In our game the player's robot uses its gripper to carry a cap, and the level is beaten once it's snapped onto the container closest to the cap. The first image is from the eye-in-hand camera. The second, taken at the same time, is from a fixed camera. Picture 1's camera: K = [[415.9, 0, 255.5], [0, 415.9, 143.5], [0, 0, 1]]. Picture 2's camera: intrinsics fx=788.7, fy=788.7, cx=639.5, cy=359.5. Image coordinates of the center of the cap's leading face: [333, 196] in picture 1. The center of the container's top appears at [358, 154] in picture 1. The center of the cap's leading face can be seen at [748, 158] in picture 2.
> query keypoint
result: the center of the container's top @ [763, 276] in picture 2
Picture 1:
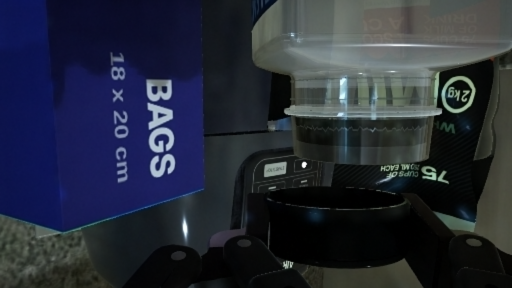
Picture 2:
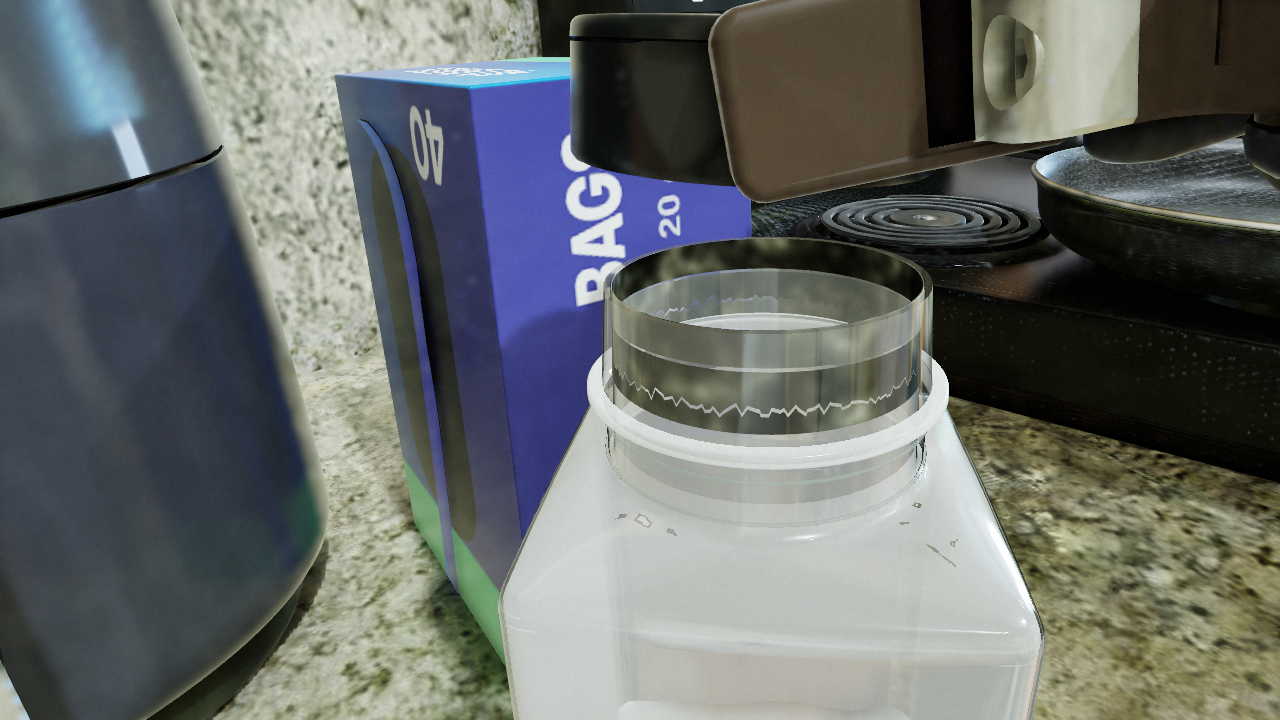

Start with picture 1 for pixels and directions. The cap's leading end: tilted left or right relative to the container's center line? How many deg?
left, 0.2°

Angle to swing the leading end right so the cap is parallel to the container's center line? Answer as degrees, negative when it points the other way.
0.2

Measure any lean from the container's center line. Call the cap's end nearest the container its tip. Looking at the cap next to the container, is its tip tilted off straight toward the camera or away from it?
Its tip is tilted off away from the camera.

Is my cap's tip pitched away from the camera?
Yes.

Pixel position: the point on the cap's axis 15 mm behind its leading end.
[333, 234]

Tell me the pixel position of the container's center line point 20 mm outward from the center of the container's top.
[357, 206]

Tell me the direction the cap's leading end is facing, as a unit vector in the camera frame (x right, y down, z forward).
[0.01, -1.00, -0.04]

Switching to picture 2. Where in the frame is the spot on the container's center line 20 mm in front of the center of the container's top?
[764, 140]

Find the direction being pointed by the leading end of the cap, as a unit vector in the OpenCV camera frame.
[-0.03, 0.93, 0.38]

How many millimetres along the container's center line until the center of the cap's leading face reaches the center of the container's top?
16 mm

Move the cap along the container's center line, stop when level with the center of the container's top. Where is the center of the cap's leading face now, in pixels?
[748, 260]

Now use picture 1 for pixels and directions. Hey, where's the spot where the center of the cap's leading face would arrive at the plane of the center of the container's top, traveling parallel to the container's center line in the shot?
[334, 153]

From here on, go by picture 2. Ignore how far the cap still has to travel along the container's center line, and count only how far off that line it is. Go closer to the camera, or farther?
Closer.

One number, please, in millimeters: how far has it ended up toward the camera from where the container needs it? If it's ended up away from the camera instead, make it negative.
-9 mm
